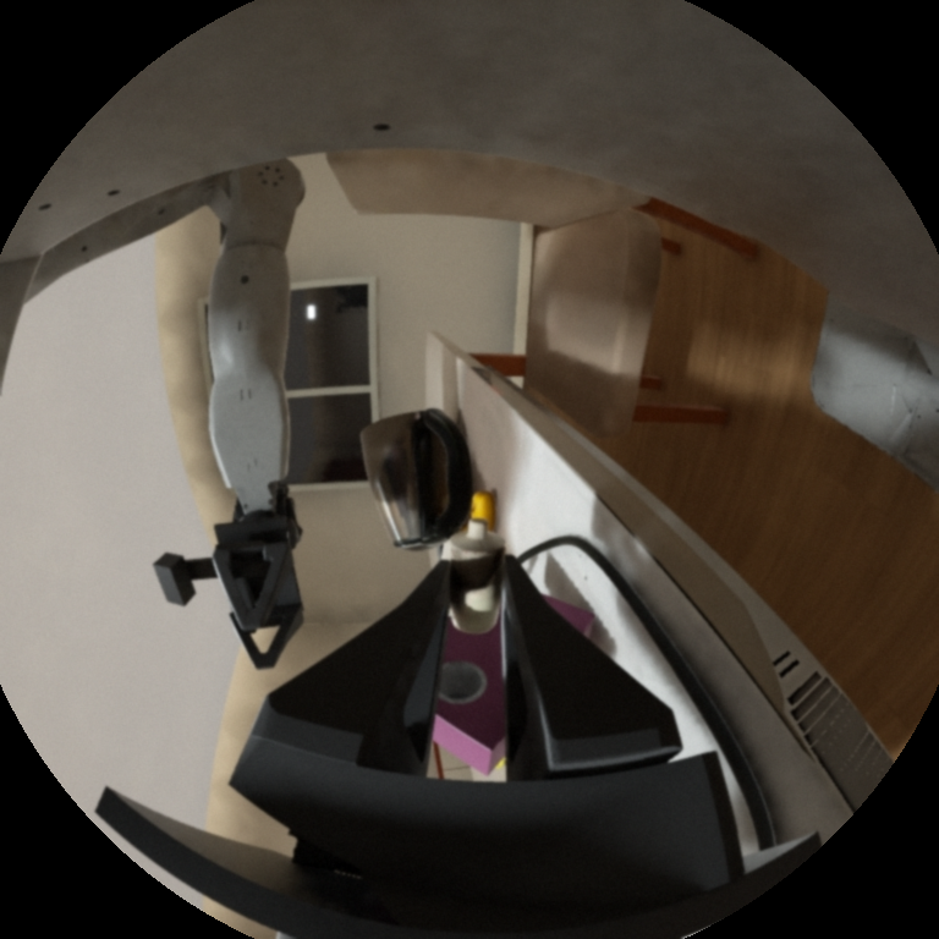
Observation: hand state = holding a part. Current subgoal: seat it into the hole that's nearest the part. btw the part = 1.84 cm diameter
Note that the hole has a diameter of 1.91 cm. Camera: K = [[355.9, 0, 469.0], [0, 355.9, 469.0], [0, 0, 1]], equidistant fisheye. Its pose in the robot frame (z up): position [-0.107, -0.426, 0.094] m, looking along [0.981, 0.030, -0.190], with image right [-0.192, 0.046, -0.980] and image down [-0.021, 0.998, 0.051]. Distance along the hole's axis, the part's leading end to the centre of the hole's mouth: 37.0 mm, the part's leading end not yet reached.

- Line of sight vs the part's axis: 53°
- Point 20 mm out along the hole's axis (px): x=458, y=651
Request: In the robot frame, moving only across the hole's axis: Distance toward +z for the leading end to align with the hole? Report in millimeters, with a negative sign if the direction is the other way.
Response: 5.4
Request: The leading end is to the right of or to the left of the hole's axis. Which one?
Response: Right
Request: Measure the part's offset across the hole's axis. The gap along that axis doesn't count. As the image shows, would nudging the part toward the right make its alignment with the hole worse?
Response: Yes
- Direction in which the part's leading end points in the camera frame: [-0.03, 0.98, 0.22]
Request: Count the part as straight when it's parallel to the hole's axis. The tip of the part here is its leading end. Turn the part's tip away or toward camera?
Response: away
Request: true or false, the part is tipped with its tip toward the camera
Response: true
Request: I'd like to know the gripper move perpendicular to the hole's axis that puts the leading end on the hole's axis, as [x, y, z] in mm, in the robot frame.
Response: [1.5, -0.5, 5.4]
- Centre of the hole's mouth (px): x=458, y=681
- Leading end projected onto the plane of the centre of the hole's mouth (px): x=472, y=682
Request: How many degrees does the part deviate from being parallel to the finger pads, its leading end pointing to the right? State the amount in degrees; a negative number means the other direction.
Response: -1
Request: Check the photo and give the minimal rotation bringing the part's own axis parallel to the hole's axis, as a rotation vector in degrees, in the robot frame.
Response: [-2, 1, -6]
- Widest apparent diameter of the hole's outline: 46 px
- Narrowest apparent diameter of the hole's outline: 35 px
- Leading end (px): x=474, y=621
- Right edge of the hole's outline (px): x=481, y=681
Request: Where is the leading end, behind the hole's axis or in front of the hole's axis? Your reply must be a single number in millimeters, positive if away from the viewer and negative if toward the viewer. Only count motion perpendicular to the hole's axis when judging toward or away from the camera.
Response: -0.4
